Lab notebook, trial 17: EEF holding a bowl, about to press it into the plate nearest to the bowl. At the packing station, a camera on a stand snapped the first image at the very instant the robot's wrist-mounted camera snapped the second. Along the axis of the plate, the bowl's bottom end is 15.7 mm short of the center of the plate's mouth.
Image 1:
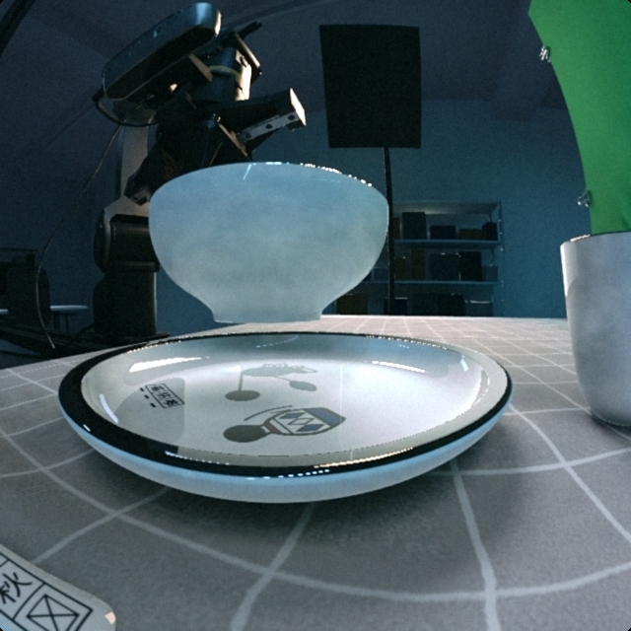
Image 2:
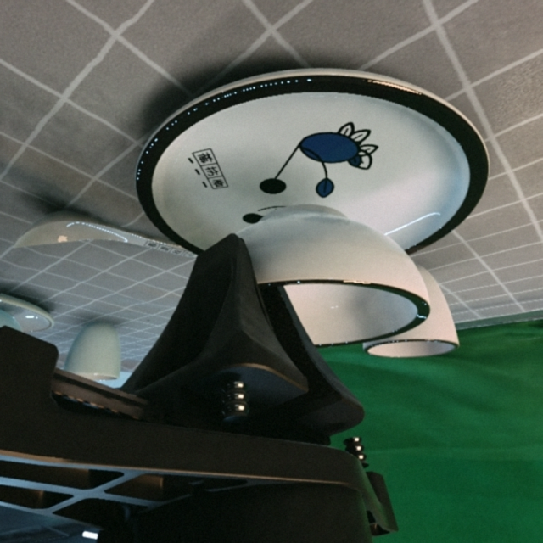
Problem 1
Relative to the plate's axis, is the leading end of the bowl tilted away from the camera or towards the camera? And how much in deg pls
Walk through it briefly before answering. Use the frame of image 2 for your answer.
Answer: If it were straight, the bowl would be seen about 61° from end-on
It's seen about 61° from end-on
Its tail end leans 61 - 61 = 0°
Answer: 0°
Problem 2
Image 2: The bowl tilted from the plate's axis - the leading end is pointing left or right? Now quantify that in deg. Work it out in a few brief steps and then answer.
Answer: Leading end at (302, 229)
50 mm back along its center line: (306, 318)
If it were straight, that would be at (304, 319)
The difference has a component of 2.4 px right
At about 2.05 px/mm, that's 2.4 / 2.05 = 1.2 mm
Its tail end leans asin(1.2 / 50) = 1° that way, so its leading end points left
Answer: 1° left
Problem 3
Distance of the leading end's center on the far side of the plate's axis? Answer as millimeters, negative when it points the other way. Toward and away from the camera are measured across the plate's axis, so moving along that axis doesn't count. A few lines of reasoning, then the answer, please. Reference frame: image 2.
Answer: Image 2: leading end at (302, 229), plate at (304, 214)
Image 1: leading end at (267, 320), plate at (282, 356)
Let g be the gap along the axis, d the offset away from image 2's camera, and s the offset to the right in image 2
s ≈ -0.9 mm
In image 2 it looks 7.6 mm out along the axis: 0.86 g + 0.51 d = 7.6
In image 1 it looks 17.2 mm out along the axis: 0.98 g - 0.17 d + 0.11 s = 17.2
Solving: g = 15.7 mm, d = -11.5 mm
Answer: -11.5
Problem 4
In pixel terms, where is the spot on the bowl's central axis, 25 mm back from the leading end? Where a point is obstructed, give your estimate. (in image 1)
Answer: (267, 267)
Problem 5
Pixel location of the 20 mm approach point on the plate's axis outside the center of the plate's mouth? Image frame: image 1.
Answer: (281, 311)
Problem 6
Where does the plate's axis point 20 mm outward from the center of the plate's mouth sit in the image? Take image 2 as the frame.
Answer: (304, 245)
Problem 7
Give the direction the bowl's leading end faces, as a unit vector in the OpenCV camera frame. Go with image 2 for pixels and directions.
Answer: [-0.01, -0.92, 0.40]
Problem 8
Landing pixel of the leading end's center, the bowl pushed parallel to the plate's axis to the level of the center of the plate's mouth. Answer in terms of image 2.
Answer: (302, 204)
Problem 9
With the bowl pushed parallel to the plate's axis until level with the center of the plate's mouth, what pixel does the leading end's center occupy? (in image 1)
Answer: (267, 352)
